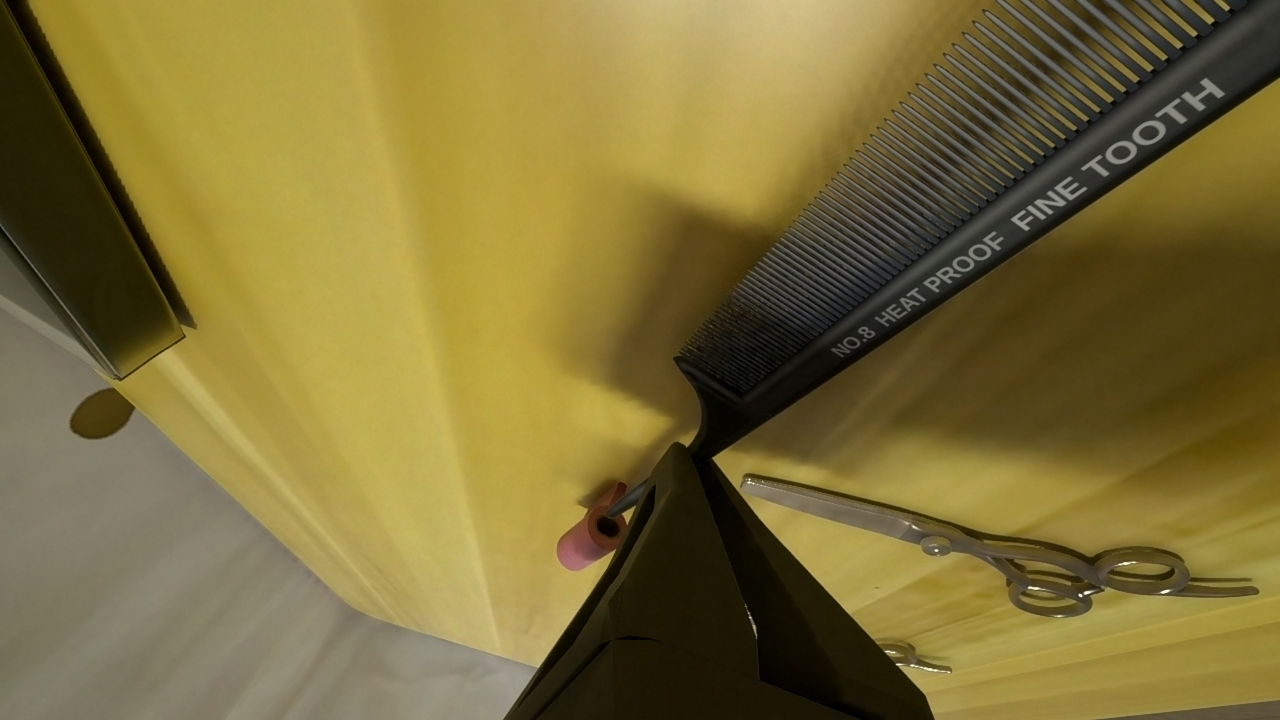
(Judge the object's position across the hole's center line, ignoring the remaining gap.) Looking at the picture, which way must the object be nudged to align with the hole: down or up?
Down
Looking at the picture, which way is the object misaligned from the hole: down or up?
Up
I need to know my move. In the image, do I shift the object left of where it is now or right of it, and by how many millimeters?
Right of it, 2.0 mm
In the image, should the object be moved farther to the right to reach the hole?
Yes
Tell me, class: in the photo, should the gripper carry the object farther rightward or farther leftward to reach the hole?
It should carry it farther rightward.
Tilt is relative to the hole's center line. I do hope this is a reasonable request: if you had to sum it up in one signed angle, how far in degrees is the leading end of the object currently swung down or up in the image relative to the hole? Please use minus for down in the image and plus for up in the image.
+4°
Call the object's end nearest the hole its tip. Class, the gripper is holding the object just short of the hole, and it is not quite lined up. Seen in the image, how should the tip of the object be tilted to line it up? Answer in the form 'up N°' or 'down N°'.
down 4°
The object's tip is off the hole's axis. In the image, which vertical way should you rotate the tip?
Down
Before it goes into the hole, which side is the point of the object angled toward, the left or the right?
It's angled toward the right.
